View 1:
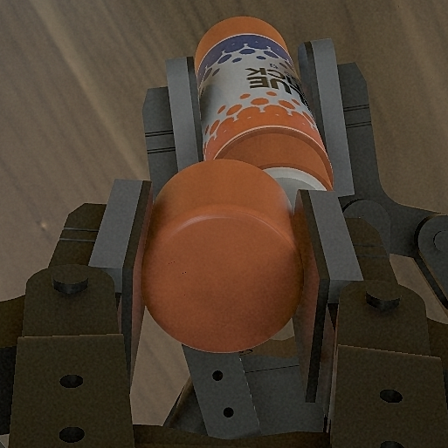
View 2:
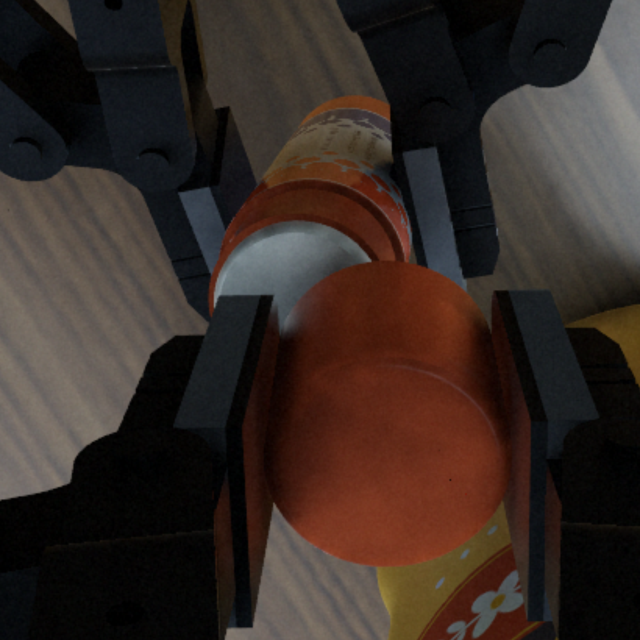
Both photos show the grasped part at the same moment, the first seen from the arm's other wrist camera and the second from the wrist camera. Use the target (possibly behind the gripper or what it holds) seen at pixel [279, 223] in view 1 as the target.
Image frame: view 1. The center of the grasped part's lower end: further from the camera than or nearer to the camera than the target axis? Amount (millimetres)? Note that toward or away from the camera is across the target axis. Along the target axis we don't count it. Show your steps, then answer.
View 1: leading end at (222, 227), target at (279, 223)
View 2: leading end at (385, 359), target at (296, 308)
Let g be the gap along the axis, d the offset away from view 1's camera, and s the offset to the right in view 1
s ≈ -11.1 mm
In view 1 it looks -2.0 mm out along the axis: 0.51 g + 0.86 d + 0.05 s = -2.0
In view 2 it looks 1.5 mm out along the axis: 0.34 g - 0.74 d + 0.58 s = 1.5
Solving: g = 8.6 mm, d = -6.8 mm
=> Nearer, 6.8 mm
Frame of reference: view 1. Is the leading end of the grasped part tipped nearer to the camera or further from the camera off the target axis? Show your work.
If it were straight, the grasped part would be seen about 30° from end-on
It's seen about 22° from end-on
Its back end leans 30 - 22 = 8° nearer to the camera, so its leading end points further from the camera
=> Further
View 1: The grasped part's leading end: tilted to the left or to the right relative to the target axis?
Right
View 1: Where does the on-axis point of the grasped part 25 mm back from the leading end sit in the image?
(222, 285)
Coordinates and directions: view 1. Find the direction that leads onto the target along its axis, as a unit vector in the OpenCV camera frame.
[-0.09, -0.47, 0.88]
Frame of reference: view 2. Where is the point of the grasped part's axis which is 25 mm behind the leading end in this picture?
(388, 469)
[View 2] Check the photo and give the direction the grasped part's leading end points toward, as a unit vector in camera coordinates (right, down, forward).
[-0.02, -0.33, 0.94]
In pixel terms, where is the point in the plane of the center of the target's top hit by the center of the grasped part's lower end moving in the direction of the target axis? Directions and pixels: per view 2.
(390, 336)
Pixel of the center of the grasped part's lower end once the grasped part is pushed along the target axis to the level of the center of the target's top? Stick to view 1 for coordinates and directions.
(219, 205)
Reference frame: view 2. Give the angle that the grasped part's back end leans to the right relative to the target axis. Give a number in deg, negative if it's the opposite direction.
6
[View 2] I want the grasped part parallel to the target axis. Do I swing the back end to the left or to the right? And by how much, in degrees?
Left, 6 degrees
